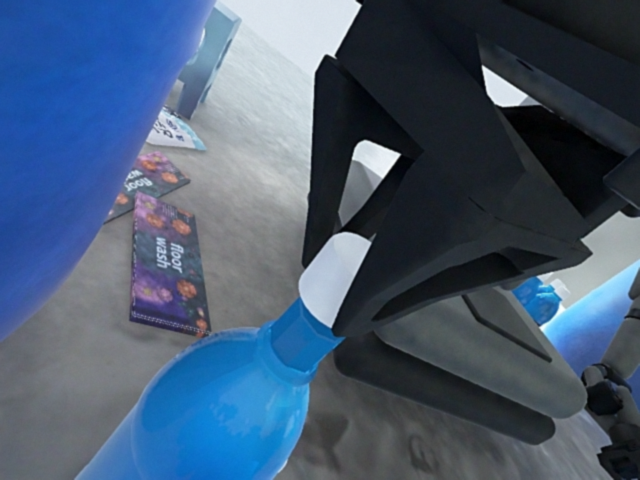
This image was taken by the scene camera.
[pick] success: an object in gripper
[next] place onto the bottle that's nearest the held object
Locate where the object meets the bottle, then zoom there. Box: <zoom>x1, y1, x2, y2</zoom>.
<zoom>270, 230, 390, 350</zoom>
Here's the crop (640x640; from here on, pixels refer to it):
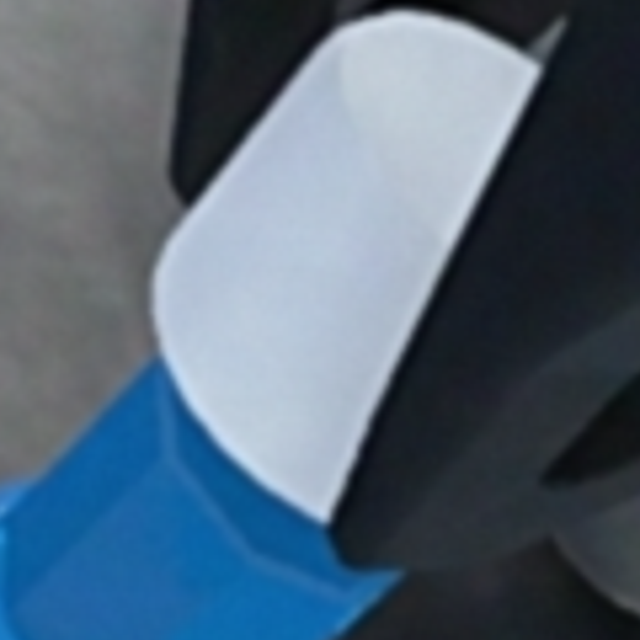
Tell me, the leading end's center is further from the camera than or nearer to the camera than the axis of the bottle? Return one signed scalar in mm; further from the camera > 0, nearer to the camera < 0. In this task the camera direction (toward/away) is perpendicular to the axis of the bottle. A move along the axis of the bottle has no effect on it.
3.1
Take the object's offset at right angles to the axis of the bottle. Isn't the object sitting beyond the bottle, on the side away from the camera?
Yes
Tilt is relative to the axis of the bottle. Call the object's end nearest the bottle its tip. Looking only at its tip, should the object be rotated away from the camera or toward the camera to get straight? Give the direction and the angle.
Toward the camera, 7°
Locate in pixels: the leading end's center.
[328, 364]
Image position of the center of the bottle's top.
[284, 462]
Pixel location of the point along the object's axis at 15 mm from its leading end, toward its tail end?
[439, 239]
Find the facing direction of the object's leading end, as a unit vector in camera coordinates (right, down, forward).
[-0.52, 0.68, 0.51]
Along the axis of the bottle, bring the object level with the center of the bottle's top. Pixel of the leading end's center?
[273, 418]
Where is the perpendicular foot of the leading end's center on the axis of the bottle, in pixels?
[340, 407]
